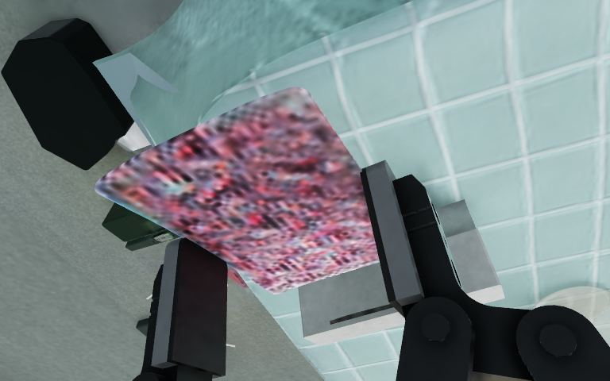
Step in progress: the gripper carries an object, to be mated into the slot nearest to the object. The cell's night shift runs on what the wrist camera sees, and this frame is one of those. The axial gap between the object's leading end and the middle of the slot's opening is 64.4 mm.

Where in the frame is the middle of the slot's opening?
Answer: (382, 307)
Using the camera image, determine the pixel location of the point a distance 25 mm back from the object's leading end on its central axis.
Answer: (311, 246)
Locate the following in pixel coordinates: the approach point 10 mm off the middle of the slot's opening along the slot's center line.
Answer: (376, 302)
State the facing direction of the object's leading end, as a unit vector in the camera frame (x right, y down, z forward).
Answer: [0.45, 0.49, 0.74]
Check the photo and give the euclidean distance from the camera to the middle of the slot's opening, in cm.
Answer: 21.9 cm
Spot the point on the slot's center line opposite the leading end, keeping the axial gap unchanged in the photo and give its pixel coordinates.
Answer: (330, 262)
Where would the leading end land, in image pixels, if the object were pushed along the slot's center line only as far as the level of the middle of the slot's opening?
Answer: (391, 316)
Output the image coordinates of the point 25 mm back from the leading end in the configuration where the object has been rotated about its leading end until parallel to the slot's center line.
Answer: (311, 247)
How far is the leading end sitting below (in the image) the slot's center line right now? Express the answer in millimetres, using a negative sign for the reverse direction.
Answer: +5
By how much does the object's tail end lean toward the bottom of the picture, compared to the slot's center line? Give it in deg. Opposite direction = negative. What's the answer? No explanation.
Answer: -1
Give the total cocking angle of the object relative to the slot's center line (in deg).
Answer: 1
